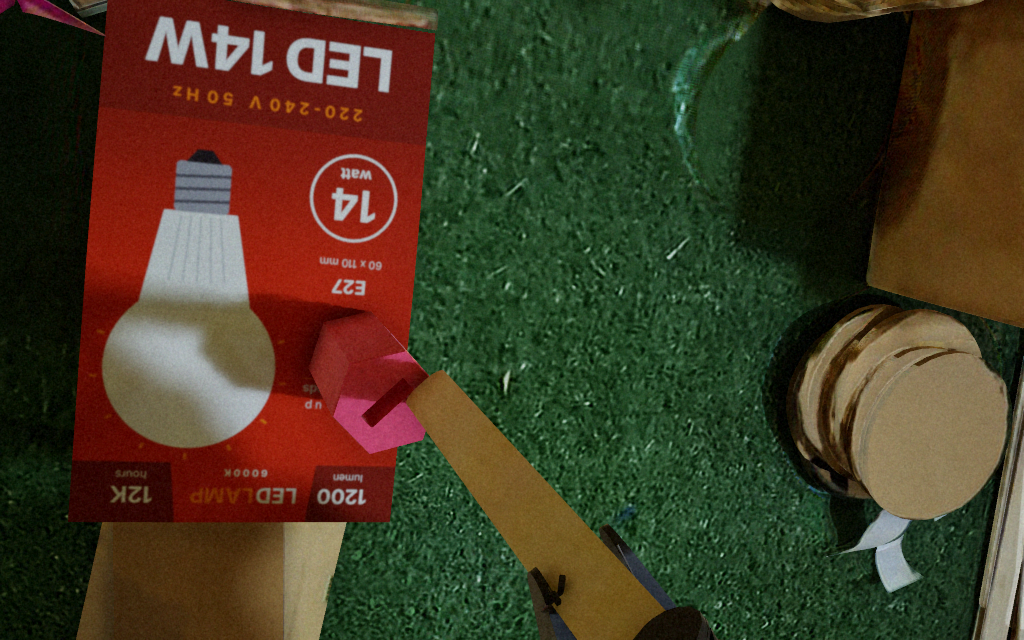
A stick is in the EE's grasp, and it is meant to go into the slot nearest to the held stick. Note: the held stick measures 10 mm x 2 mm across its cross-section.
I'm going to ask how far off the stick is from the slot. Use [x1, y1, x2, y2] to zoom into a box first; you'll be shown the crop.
[290, 290, 530, 530]
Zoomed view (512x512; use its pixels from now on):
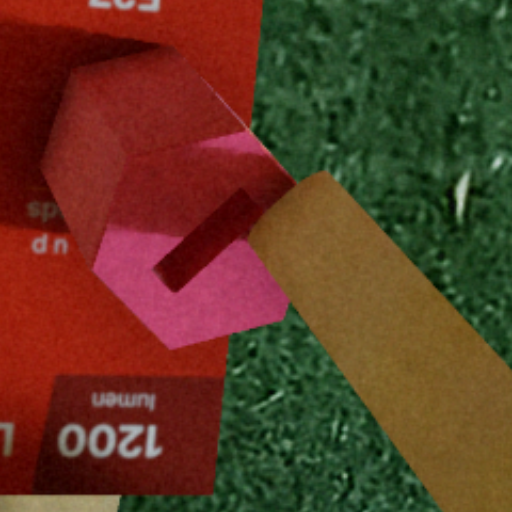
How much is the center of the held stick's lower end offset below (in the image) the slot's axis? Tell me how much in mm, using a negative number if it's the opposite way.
-3.0
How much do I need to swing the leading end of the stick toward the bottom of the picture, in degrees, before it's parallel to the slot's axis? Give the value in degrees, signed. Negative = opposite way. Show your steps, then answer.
Leading end at (287, 205)
50 mm back along its center line: (440, 392)
If it were straight, that would be at (434, 379)
The difference has a component of 13.4 px toward the bottom of the picture
At about 12.67 px/mm, that's 13.4 / 12.67 = 1.1 mm
Its tail end leans asin(1.1 / 50) = 1° that way, so its leading end points toward the top of the picture
Answer: 1
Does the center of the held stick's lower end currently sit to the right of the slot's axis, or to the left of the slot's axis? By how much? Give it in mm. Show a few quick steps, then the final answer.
Leading end at (287, 205), slot at (207, 241)
Gap along the axis ≈ 0.7 mm
Pushed straight in, it lands at (285, 203)
Its miss has a component of 79.0 px to the right
Scale that way ≈ 10.4 px/mm
Offset = 79.0 / 10.4 = 7.6 mm
Answer: right, 7.6 mm
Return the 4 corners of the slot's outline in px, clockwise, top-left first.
(149, 269), (241, 186), (265, 212), (174, 295)
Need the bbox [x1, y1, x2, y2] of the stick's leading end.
[246, 167, 328, 243]
